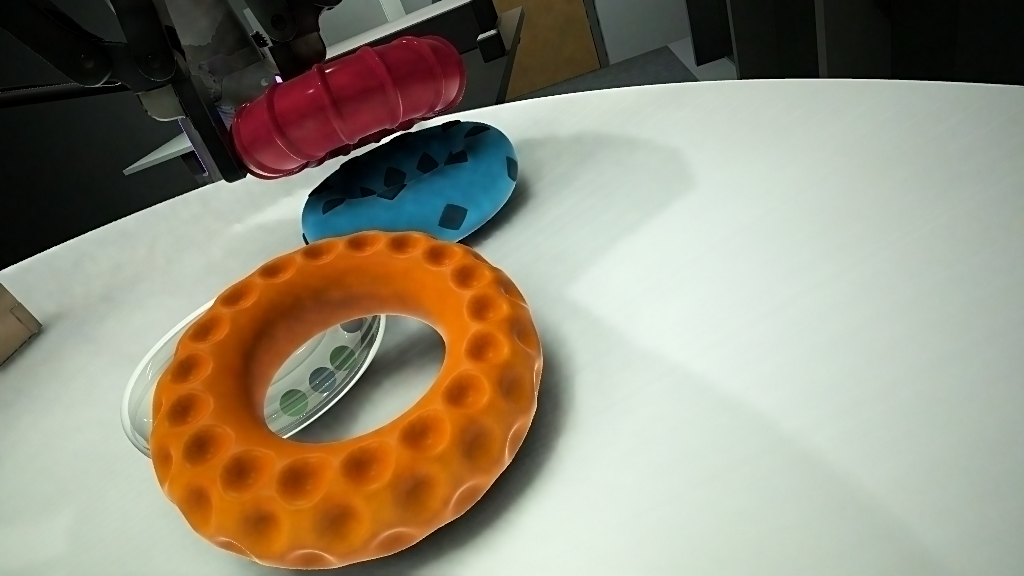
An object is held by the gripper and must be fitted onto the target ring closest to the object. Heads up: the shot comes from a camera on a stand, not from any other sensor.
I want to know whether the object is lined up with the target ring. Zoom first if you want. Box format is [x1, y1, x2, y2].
[70, 0, 470, 400]
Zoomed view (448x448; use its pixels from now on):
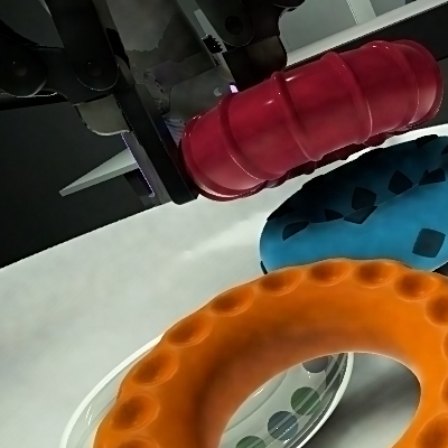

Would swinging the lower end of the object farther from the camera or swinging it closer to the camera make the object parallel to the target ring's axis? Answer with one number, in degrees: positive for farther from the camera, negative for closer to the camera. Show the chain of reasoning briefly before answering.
If it were straight, the object would be seen about 77° from end-on
It's seen about 93° from end-on
Its back end leans 93 - 77 = 16° farther from the camera, so its lower end points closer to the camera
So: 16

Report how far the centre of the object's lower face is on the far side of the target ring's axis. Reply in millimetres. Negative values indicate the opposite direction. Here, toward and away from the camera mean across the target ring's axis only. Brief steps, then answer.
Lower end at (333, 160), target ring at (365, 177)
Gap along the axis ≈ 11.2 mm
Pushed straight on, it lands at (346, 188)
Its miss has a component of 2.0 px closer to the camera
Scale that way ≈ 0.72 px/mm
Offset = 2.0 / 0.72 = 2.8 mm
So: -2.8

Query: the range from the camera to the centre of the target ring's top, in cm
25.4 cm

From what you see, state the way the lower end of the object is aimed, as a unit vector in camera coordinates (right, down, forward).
[0.37, 0.89, 0.27]

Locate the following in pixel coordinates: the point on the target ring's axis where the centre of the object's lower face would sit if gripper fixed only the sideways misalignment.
(352, 150)
